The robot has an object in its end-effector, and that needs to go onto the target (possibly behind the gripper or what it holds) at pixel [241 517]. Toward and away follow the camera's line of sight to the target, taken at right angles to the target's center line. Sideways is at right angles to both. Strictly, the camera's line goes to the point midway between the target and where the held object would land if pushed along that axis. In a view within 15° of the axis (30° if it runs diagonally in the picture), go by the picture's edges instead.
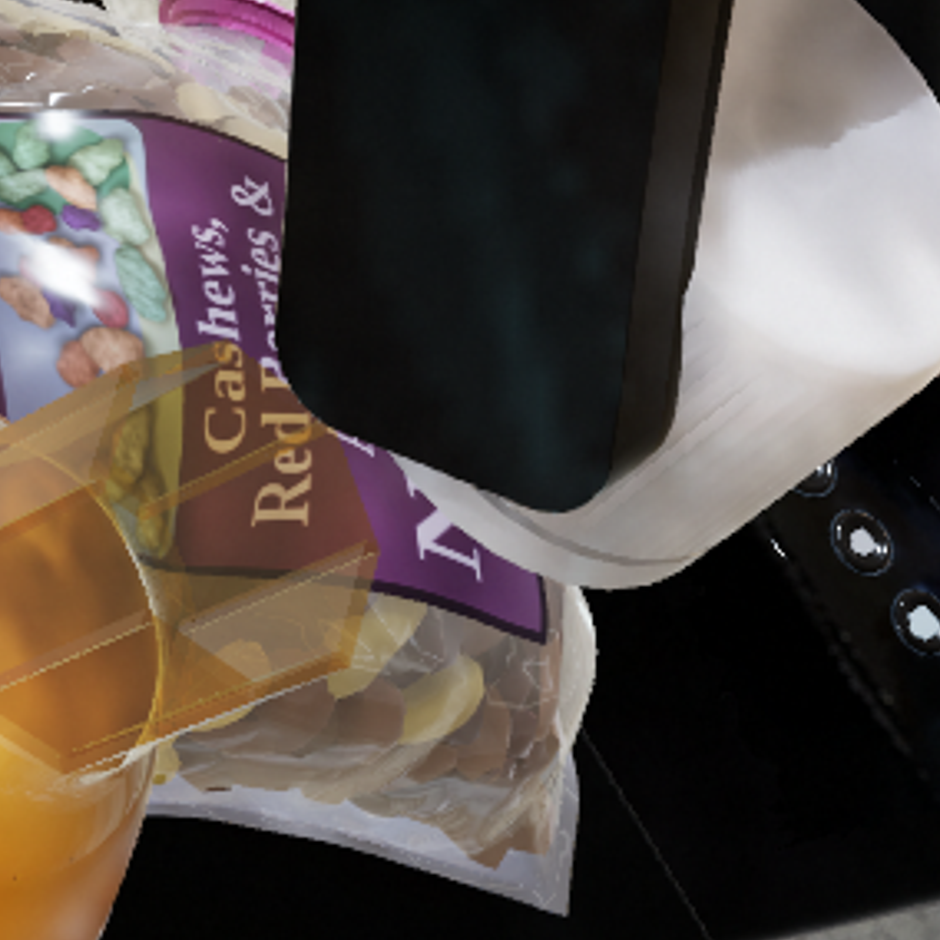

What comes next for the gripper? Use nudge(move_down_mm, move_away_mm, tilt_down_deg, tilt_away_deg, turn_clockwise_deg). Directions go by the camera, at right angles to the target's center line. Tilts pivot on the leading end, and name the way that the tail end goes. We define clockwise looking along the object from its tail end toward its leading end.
nudge(0.8, 0.5, 12, 3, 0)
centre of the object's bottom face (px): (539,363)
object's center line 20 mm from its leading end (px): (749,180)
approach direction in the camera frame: [-0.68, 0.22, 0.70]
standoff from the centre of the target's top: 29 mm
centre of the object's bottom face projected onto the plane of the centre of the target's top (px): (231,508)
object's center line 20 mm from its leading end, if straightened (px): (796,242)
